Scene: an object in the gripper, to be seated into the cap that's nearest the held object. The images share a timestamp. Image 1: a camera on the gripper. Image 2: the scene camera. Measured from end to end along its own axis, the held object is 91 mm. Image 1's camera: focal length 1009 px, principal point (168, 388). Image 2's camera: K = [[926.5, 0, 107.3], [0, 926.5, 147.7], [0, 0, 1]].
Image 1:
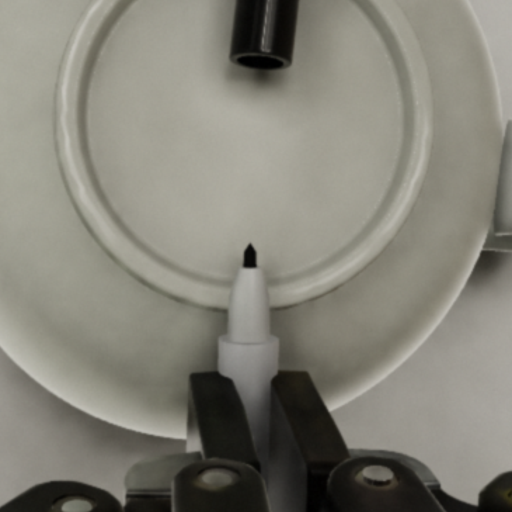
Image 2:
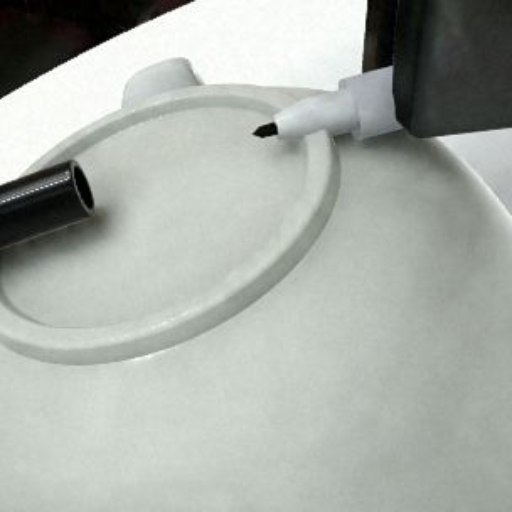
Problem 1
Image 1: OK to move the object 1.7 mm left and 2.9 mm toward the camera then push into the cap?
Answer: No. Swing the object's back end 6 degrees left and 12 degrees toward the camera, pivoting on its leading end. Then make that move, and slide it straight in.
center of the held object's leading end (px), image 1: (250, 242)
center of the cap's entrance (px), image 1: (260, 61)
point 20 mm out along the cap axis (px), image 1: (245, 188)
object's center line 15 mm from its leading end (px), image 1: (248, 332)
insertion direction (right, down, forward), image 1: [0.11, -0.99, -0.06]
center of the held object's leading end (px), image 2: (251, 134)
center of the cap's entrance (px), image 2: (83, 187)
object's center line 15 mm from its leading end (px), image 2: (342, 111)
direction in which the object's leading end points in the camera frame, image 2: [-0.97, 0.25, 0.00]
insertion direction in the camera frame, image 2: [-0.92, 0.34, 0.21]
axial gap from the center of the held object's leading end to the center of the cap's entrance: 28.1 mm
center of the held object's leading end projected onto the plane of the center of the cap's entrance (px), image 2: (89, 192)
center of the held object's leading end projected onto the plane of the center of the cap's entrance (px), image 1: (270, 67)
